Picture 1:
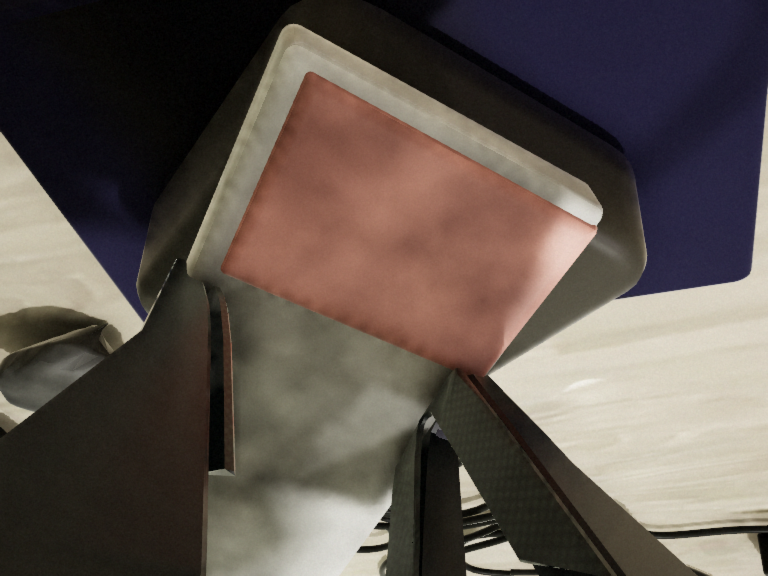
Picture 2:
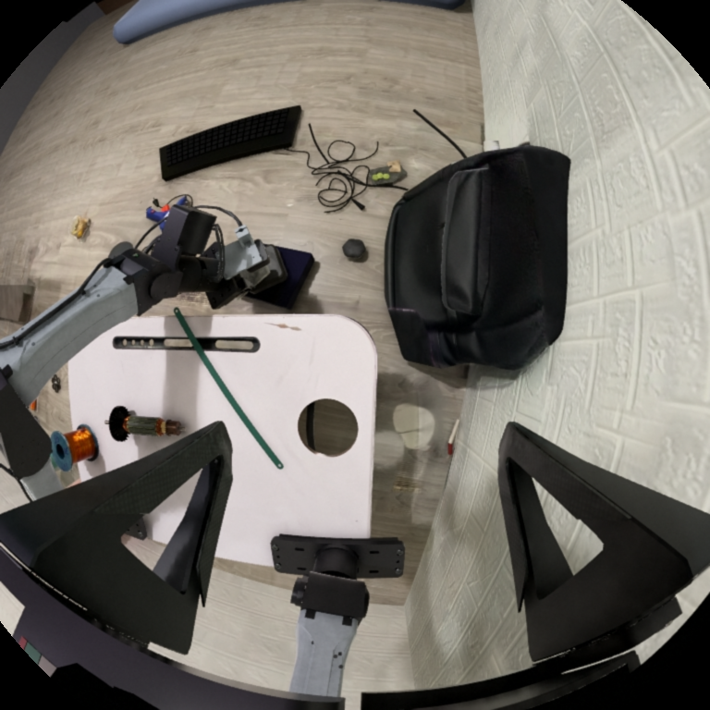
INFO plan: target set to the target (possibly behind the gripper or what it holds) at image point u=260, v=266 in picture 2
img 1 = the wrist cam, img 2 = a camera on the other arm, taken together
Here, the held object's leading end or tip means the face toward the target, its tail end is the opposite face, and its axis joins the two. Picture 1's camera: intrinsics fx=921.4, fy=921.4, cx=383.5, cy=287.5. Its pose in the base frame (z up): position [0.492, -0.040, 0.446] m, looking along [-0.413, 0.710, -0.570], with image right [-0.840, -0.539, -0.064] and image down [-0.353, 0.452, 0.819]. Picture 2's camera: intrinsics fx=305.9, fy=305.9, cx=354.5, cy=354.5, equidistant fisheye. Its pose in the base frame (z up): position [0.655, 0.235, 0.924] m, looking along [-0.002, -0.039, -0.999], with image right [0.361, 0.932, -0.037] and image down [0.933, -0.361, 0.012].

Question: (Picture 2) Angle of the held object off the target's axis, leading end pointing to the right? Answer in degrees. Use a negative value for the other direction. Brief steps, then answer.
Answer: Leading end at [249, 276]
10 mm back along its center line: [245, 276]
If it were straight, that would be at [247, 274]
The difference has a component of 1.7 px to the left
At about 0.47 px/mm, that's 1.7 / 0.47 = 3.6 mm
Its tail end leans asin(3.6 / 10) = 21° that way, so its leading end points to the right
=> 21
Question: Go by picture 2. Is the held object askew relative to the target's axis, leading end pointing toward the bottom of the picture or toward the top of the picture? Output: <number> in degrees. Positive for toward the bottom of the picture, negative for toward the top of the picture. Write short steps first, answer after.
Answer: Leading end at [249, 276]
10 mm back along its center line: [245, 276]
If it were straight, that would be at [247, 274]
The difference has a component of 1.1 px toward the bottom of the picture
At about 0.5 px/mm, that's 1.1 / 0.5 = 2.2 mm
Its tail end leans asin(2.2 / 10) = 13° that way, so its leading end points toward the top of the picture
=> -13
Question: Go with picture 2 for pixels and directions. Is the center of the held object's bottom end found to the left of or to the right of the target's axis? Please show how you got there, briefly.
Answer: Leading end at [249, 276], target at [260, 266]
Gap along the axis ≈ 33.2 mm
Pushed straight on, it lands at [255, 279]
Its miss has a component of 4.8 px to the left
Scale that way ≈ 0.45 px/mm
Offset = 4.8 / 0.45 = 10.7 mm
=> Left
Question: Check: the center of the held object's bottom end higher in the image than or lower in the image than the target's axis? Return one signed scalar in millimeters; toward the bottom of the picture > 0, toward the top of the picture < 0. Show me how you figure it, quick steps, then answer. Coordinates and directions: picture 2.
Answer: Leading end at [249, 276], target at [260, 266]
Gap along the axis ≈ 33.2 mm
Pushed straight on, it lands at [255, 279]
Its miss has a component of 12.7 px toward the bottom of the picture
Scale that way ≈ 0.47 px/mm
Offset = 12.7 / 0.47 = 27.0 mm
=> 27.0
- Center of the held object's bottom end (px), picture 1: [315, 361]
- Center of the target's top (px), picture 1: [377, 293]
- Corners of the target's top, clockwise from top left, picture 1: [307, 84], [669, 268], [419, 421], [124, 316]
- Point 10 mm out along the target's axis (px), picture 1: [373, 334]
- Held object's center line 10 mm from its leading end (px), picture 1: [318, 400]
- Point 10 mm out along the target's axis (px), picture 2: [258, 265]
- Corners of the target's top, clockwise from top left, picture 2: [237, 258], [273, 242], [284, 275], [248, 292]
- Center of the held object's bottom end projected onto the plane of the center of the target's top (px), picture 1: [335, 203]
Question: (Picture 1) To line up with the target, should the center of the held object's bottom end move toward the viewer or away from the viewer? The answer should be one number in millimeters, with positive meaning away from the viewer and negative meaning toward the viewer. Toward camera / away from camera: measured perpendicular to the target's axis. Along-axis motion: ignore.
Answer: 27.6
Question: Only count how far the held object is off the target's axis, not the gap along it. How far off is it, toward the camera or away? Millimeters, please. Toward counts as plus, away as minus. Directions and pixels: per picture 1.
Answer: +27.6 mm
